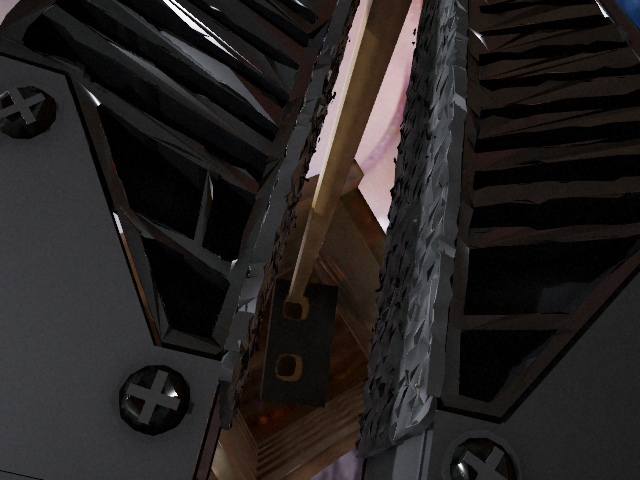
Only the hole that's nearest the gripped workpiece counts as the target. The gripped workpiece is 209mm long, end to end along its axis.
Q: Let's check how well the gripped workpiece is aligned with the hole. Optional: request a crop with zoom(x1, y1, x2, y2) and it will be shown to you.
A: zoom(240, 250, 340, 350)
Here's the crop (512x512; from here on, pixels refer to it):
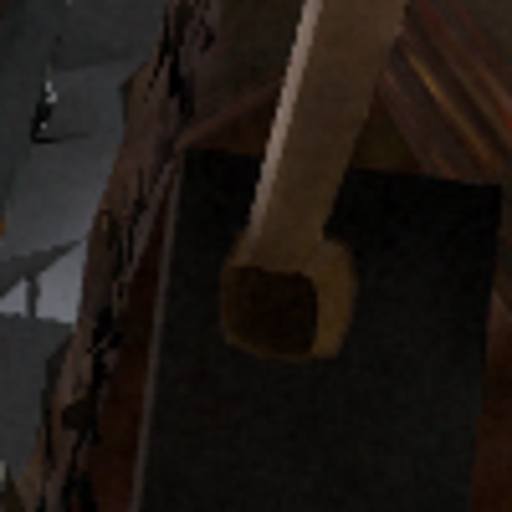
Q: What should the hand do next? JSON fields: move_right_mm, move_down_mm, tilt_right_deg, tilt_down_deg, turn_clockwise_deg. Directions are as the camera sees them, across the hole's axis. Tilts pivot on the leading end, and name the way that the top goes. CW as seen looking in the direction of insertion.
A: {"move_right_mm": 0.7, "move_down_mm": 3.5, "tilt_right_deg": -1, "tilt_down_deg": 10, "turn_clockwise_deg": 0}
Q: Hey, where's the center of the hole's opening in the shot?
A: (287,292)
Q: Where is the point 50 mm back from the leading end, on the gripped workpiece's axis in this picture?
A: (343,42)
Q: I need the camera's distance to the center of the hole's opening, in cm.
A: 26.4 cm
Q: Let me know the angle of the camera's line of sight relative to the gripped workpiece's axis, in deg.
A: 15°
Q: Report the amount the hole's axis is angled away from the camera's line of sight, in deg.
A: 5°
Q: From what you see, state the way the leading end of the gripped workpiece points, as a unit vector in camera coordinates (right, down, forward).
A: [-0.11, 0.32, 0.94]
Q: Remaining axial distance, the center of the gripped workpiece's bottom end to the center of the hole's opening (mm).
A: Can't tell exactly when looking along the axis: about 0 to 11 mm. A side view would help.
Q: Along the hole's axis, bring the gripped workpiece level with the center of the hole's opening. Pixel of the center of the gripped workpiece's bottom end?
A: (278,245)
